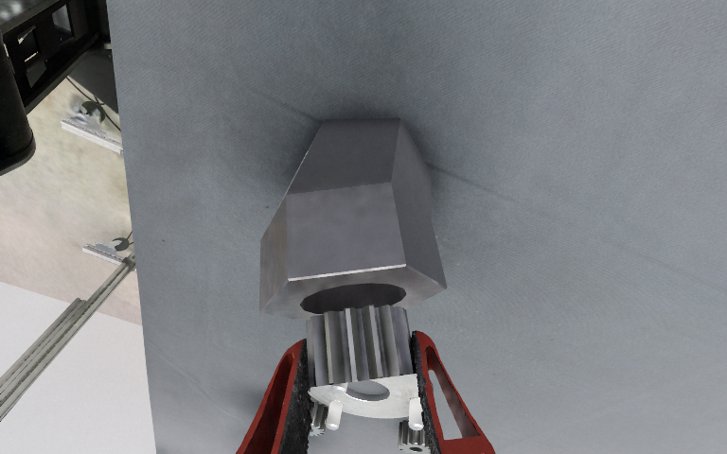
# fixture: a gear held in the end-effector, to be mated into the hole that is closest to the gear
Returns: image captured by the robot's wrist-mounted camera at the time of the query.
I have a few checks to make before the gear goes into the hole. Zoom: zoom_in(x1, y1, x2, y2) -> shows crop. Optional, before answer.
zoom_in(250, 240, 460, 450)
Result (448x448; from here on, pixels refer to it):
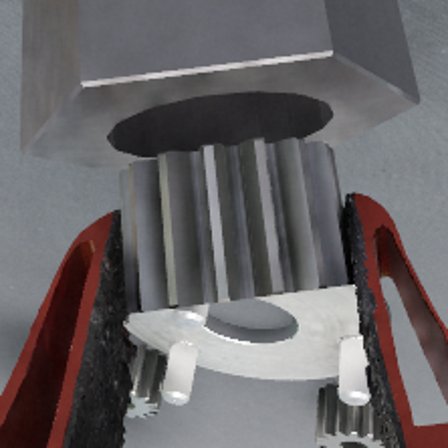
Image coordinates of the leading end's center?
x=226, y=161
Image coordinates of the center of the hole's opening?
x=221, y=129
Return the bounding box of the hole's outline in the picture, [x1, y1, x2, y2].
[108, 91, 332, 159]
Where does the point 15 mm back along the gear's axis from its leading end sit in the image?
x=235, y=240
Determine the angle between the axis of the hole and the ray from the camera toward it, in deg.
74.4
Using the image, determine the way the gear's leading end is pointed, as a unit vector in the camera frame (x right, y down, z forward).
[-0.12, -0.91, 0.39]
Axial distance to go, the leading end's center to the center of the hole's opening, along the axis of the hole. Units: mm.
5 mm
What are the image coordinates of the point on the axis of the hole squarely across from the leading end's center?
x=224, y=153
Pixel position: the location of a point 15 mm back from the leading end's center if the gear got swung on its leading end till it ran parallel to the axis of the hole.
x=235, y=239
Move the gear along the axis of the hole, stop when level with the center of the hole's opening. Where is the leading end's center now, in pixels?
x=224, y=138
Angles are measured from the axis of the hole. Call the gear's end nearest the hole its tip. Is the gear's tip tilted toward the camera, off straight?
Yes.
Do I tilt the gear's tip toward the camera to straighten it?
No.
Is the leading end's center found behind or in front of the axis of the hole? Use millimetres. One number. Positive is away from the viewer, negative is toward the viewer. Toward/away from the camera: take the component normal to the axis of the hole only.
+7
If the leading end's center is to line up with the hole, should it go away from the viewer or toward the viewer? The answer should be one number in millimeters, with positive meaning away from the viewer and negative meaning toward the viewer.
-7
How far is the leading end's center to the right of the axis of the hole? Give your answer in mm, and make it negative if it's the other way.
0
